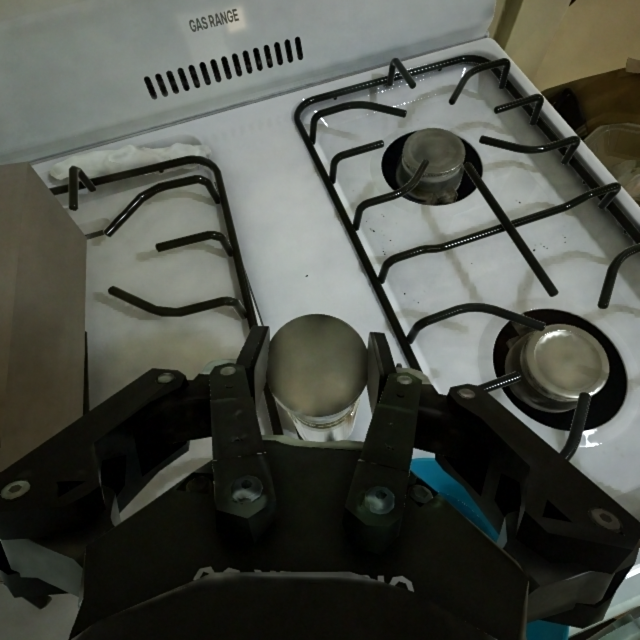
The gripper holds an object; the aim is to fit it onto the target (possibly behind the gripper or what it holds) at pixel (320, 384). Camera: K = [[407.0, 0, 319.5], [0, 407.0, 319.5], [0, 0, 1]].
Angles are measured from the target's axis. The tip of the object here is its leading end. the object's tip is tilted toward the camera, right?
no
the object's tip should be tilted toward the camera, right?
yes
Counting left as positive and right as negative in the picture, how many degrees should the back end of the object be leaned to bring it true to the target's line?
4°
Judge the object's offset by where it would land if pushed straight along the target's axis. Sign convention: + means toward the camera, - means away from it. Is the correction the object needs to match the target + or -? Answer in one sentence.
The correction is -.
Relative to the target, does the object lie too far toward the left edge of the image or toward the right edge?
It lies too far toward the left edge.
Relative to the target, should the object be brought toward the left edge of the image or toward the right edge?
It should be brought toward the right edge.
